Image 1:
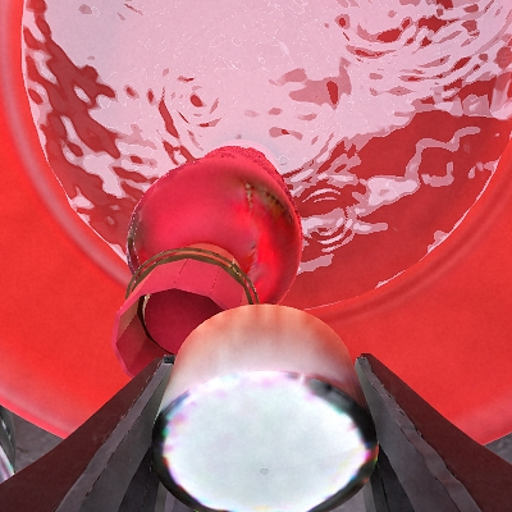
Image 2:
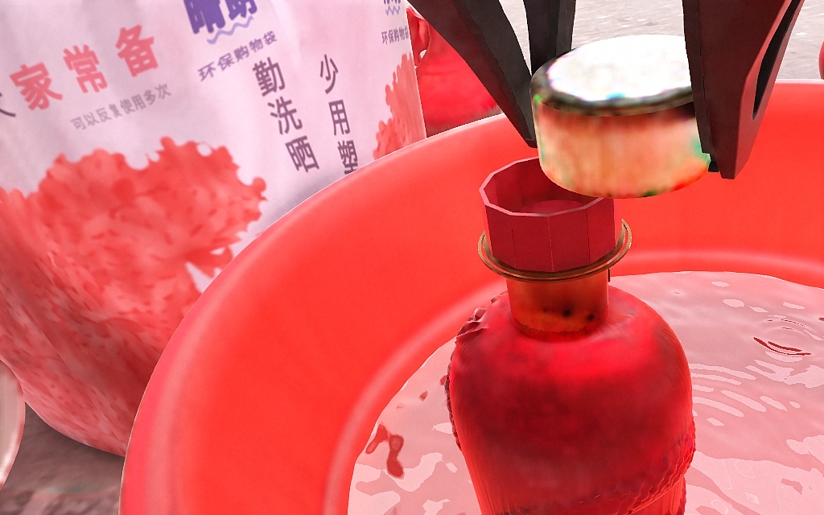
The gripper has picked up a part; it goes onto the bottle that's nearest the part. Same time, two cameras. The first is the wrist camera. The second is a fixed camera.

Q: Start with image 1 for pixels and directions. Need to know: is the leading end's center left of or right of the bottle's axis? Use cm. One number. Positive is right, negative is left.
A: +2.41

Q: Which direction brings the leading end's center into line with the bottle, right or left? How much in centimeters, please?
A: Left, 2.41 cm

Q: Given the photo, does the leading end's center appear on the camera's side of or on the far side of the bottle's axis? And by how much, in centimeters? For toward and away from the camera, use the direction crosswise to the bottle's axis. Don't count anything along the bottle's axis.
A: Camera's side, 0.56 cm

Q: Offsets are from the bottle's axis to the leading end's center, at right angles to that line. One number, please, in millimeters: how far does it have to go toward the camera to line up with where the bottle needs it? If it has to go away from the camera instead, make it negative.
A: -5.6 mm

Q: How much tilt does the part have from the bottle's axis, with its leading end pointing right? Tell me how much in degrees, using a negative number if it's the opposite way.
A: -3

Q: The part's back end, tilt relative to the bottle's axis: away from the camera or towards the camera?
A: Away

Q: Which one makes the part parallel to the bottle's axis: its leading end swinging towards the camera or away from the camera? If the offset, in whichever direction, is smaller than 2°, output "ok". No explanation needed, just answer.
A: Away
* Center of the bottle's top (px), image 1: (179,346)
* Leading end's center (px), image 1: (263,377)
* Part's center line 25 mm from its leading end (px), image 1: (263,472)
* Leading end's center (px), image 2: (628,152)
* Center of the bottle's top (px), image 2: (547,182)
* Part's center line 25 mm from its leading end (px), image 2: (625,59)
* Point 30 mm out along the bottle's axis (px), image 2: (538,82)
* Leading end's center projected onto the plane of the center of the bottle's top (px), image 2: (629,195)
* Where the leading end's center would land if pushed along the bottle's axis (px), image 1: (264,347)

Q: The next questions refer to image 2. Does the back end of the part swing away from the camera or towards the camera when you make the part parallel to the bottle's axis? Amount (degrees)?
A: Away, 5°

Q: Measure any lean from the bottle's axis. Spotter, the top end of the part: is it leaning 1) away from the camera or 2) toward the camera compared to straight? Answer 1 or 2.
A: 2
